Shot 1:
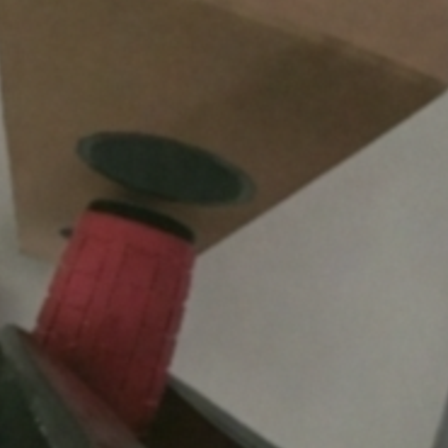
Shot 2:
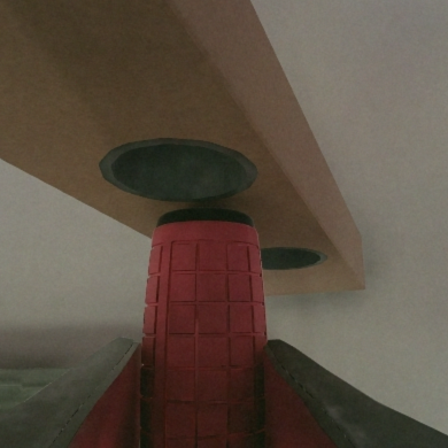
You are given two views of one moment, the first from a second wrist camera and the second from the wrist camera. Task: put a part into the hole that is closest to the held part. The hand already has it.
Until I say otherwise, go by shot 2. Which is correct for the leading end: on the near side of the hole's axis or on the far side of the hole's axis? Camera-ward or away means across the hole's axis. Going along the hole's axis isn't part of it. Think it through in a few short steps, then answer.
Shot 2: leading end at [205, 212], hole at [179, 174]
Shot 1: leading end at [146, 209], hole at [165, 172]
Let g be the gap along the axis, d the offset away from shot 2's camera, and s the offset to the right in shot 2
s ≈ 4.7 mm
In shot 2 it looks 6.7 mm out along the axis: 0.92 g + 0.4 d - 0.01 s = 6.7
In shot 1 it looks -1.4 mm across the axis (right is positive): -0.54 d + 0.84 s = -1.4
Solving: g = 3.0 mm, d = 9.9 mm
=> Far side

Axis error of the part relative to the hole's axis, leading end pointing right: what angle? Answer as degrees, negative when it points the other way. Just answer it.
-1

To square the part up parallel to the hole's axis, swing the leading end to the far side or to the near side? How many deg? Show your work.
If it were straight, the part would be seen about 70° from end-on
It's seen about 78° from end-on
Its rear end leans 78 - 70 = 8° to the far side, so its leading end points to the near side
=> Far side, 8 degrees
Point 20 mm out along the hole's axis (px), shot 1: [128, 312]
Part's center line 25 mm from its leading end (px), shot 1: [95, 365]
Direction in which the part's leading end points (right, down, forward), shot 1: [0.31, -0.94, 0.11]
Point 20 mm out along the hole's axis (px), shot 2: [175, 293]
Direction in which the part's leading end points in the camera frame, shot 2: [-0.01, -0.98, 0.20]
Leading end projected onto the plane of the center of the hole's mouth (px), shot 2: [205, 197]
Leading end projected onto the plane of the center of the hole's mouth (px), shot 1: [150, 192]

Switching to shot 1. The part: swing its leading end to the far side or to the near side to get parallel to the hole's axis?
Far side

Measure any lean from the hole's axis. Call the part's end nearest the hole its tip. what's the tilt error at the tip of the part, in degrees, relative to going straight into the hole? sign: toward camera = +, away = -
+7°
